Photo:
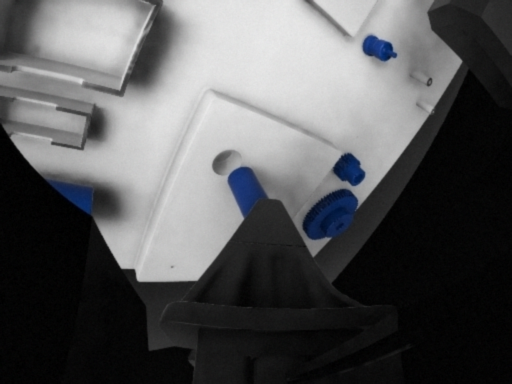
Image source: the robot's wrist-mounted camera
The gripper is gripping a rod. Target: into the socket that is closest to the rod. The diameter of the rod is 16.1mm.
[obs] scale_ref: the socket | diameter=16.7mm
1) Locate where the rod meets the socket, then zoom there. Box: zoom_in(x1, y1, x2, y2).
zoom_in(180, 120, 280, 220)
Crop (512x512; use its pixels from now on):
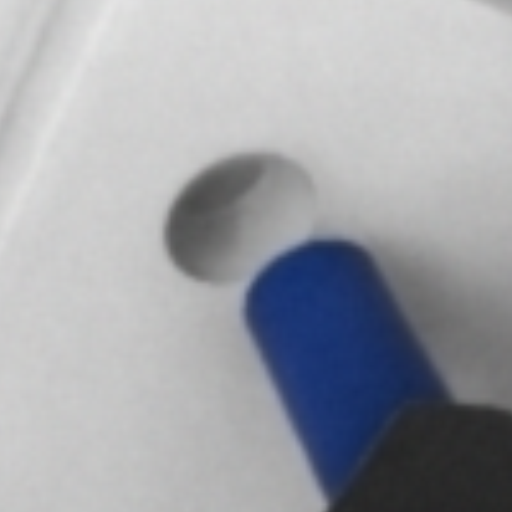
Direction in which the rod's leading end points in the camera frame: [-0.37, -0.68, 0.64]
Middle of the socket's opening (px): (242,221)
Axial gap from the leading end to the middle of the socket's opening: 2.3 mm
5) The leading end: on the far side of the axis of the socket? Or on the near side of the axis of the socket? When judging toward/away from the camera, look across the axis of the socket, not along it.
Far side
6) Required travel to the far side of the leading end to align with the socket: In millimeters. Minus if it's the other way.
-12.1
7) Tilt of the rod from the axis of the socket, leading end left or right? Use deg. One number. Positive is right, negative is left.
2.5
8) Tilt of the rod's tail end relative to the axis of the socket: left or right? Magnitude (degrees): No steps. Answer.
Left, 2.5°
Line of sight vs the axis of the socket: 40.8°
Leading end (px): (311,293)
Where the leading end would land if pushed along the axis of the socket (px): (303,281)
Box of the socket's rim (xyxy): [166, 154, 317, 285]
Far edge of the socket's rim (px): (272,271)
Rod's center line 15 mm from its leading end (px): (358,386)
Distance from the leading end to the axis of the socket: 12.4 mm
